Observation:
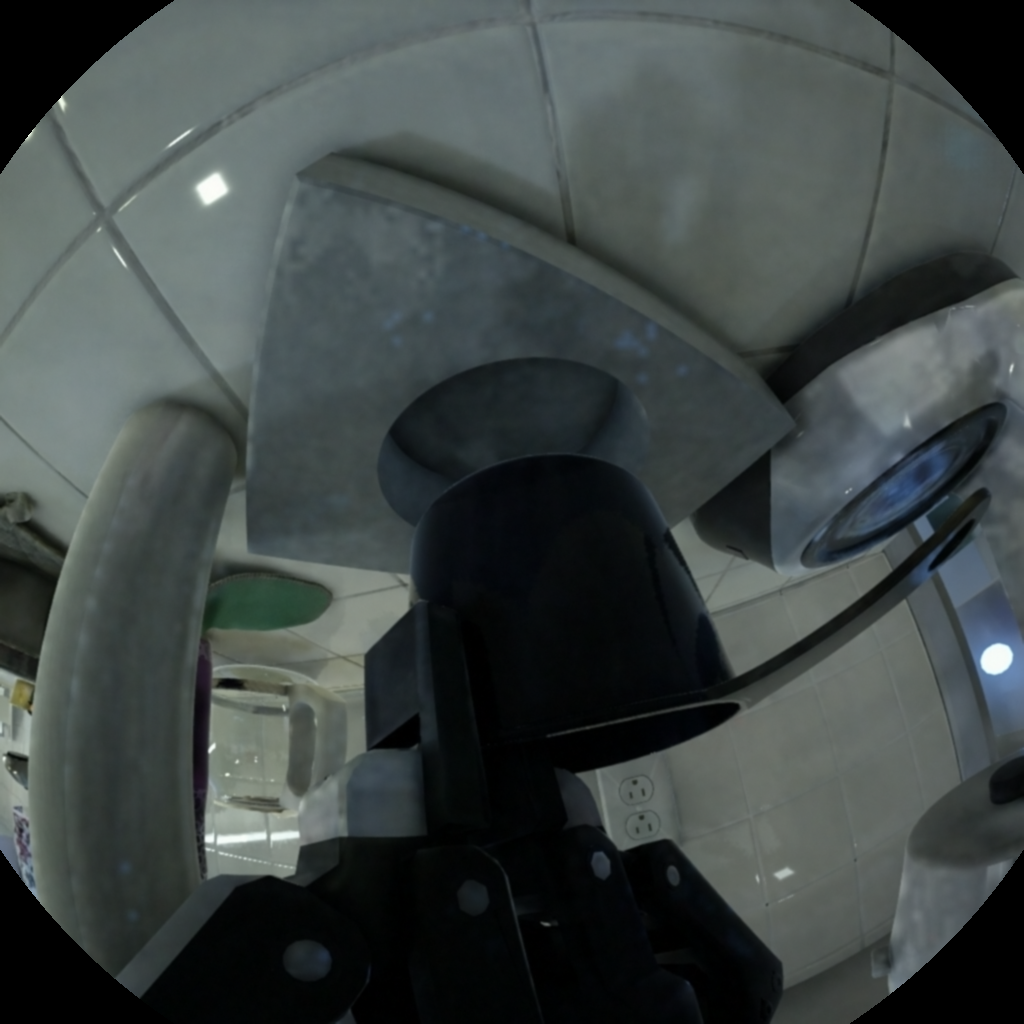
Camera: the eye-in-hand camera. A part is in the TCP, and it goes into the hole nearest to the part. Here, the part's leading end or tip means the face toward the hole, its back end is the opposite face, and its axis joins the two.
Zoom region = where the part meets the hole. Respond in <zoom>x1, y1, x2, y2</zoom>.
<zoom>240, 340, 810, 910</zoom>
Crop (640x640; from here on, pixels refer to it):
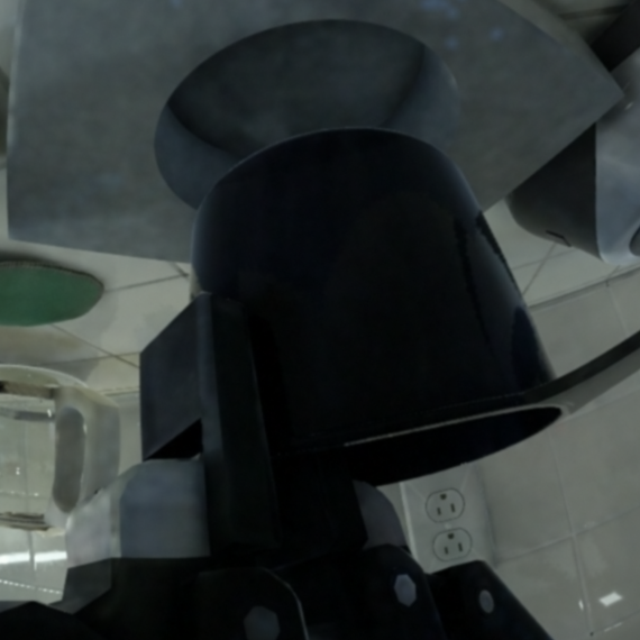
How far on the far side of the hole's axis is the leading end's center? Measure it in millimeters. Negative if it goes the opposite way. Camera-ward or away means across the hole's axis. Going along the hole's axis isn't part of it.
12.7
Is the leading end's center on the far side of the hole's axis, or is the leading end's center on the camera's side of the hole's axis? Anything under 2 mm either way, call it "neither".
far side
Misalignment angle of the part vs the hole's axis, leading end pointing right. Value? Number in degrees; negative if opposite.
0.5
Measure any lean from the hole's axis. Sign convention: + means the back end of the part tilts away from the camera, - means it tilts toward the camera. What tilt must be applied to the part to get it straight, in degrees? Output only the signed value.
+7.7
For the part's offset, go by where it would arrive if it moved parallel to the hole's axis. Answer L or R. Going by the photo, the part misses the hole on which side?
R
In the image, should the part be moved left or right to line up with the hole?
Left
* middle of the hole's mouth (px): [312, 149]
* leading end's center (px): [332, 226]
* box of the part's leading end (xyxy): [197, 122, 460, 294]
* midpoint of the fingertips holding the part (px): [223, 342]
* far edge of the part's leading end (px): [346, 289]
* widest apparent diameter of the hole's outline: 310 px
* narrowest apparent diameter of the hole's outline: 203 px
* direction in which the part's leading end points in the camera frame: [-0.13, -0.74, 0.66]
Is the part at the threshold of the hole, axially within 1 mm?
no
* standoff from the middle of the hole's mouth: 15.8 mm
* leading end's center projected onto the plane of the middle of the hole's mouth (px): [321, 176]
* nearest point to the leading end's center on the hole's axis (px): [324, 201]
